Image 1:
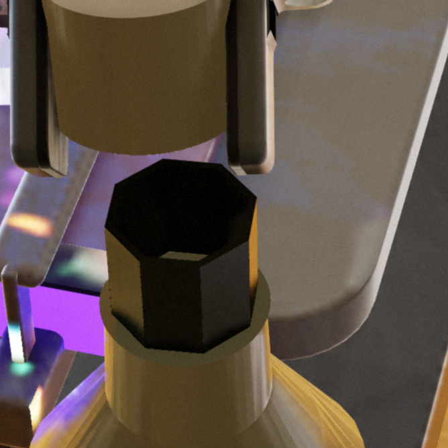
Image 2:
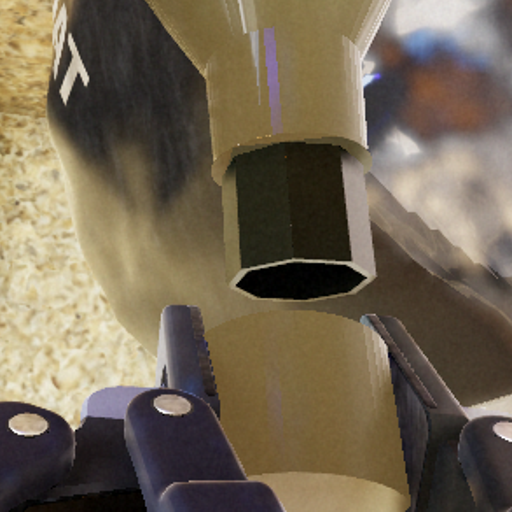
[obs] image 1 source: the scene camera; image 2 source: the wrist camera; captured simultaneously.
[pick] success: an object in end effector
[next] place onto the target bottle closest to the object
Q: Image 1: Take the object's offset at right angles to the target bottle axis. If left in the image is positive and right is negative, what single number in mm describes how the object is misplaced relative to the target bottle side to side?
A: +4.6 mm
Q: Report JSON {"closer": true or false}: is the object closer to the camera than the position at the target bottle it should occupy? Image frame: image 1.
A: {"closer": false}
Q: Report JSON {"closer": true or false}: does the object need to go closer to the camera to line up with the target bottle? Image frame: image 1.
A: {"closer": true}
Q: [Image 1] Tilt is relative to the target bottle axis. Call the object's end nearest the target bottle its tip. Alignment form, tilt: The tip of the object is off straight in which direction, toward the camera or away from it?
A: The tip is off straight by 14° toward the camera.
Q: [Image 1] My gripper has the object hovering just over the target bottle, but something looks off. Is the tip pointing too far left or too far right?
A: Too far right.
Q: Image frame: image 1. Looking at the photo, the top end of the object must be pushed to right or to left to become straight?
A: right
